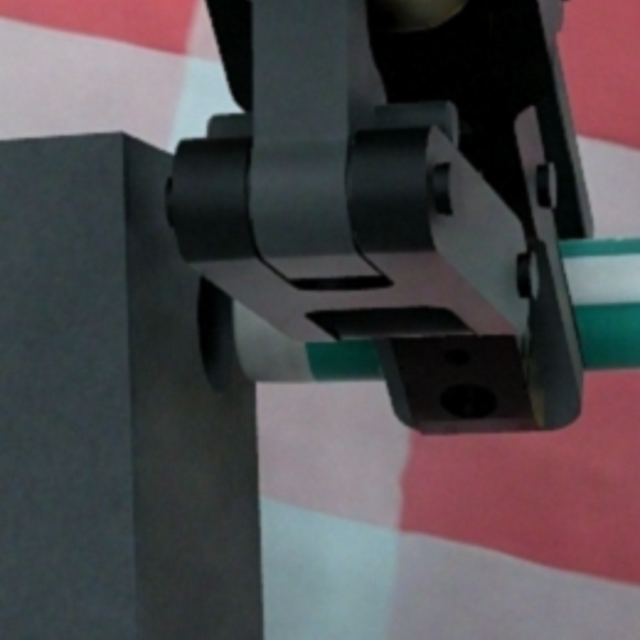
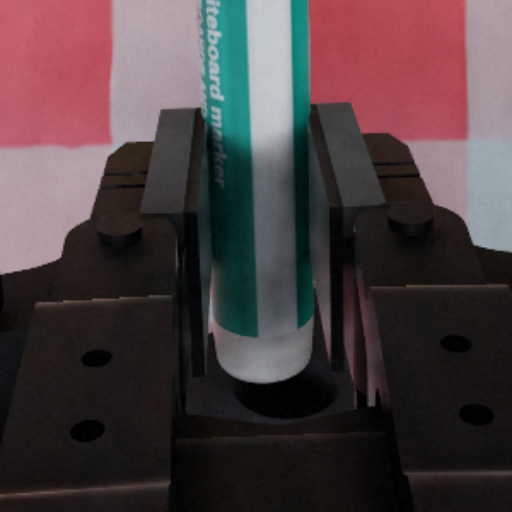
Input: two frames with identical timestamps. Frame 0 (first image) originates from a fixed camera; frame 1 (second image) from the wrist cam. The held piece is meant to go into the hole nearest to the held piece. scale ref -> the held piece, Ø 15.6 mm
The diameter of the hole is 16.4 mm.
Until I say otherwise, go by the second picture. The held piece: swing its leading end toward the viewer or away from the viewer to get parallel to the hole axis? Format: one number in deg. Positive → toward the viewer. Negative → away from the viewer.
-2
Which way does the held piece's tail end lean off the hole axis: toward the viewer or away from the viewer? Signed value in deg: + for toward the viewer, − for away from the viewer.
-2
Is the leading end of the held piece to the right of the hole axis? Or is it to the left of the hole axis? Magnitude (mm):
3.3 mm left
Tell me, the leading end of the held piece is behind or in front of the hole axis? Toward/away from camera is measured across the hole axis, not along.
behind
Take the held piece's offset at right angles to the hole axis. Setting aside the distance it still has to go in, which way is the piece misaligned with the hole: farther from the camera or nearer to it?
Farther
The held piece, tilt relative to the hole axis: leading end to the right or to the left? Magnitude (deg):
1° right
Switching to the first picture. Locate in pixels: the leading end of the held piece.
[243, 322]
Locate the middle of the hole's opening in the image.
[216, 325]
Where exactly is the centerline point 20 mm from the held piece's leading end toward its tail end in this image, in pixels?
[408, 314]
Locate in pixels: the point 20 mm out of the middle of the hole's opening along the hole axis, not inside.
[380, 316]
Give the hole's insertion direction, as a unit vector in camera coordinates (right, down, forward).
[-0.95, 0.07, 0.30]
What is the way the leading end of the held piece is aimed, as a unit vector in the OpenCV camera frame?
[-0.96, 0.06, 0.28]
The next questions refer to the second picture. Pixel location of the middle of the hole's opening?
[286, 383]
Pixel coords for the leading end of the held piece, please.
[264, 358]
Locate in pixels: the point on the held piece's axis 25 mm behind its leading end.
[259, 213]
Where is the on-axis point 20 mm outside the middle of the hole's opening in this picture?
[285, 269]
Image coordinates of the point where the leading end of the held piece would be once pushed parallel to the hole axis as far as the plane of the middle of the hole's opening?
[264, 370]
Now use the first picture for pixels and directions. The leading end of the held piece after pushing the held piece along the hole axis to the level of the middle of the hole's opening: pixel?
[225, 323]
